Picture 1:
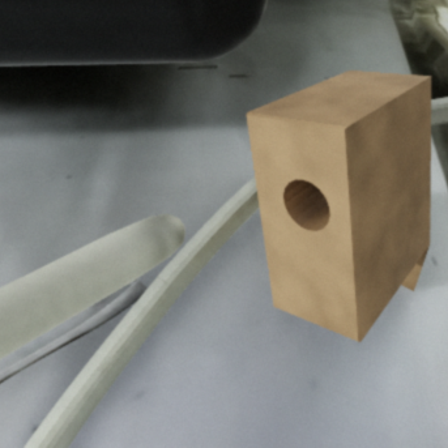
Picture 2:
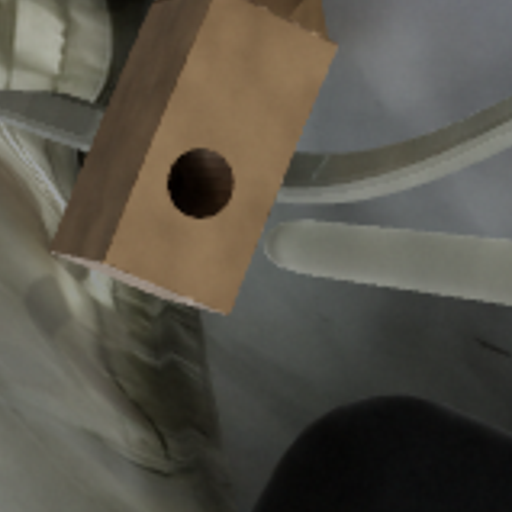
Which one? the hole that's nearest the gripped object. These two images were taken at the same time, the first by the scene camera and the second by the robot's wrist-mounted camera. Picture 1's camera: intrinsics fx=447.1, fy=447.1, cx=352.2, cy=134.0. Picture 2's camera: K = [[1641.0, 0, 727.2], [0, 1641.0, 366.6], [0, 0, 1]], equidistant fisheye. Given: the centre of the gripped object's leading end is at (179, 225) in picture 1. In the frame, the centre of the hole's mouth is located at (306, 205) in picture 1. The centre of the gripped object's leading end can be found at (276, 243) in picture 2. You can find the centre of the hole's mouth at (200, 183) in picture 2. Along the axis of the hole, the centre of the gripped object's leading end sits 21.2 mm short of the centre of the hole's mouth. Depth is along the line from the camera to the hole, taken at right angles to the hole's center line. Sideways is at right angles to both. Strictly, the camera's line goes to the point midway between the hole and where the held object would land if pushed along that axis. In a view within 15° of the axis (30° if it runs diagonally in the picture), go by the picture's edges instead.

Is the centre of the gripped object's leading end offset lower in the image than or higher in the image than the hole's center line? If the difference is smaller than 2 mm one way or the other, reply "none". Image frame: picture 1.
higher
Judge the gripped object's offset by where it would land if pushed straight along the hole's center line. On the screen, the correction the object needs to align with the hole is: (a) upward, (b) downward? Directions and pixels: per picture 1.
(b) downward
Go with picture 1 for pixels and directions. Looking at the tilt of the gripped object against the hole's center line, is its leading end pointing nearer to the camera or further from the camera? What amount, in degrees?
8° nearer
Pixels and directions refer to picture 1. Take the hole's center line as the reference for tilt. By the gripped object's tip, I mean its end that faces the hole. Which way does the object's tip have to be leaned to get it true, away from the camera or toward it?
Away
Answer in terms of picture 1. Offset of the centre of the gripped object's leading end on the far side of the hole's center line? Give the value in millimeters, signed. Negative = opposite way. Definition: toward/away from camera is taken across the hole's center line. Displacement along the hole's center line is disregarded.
2.3
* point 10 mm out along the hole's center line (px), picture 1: (270, 232)
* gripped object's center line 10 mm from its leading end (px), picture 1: (112, 261)
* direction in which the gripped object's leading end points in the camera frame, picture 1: [0.62, -0.34, 0.71]
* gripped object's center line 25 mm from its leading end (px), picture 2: (371, 255)
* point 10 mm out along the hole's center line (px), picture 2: (221, 184)
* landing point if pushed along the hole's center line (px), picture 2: (228, 237)
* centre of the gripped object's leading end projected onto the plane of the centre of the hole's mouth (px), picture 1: (272, 170)
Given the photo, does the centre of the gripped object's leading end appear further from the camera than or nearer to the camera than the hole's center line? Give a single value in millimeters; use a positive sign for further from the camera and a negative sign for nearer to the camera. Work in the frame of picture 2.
5.1
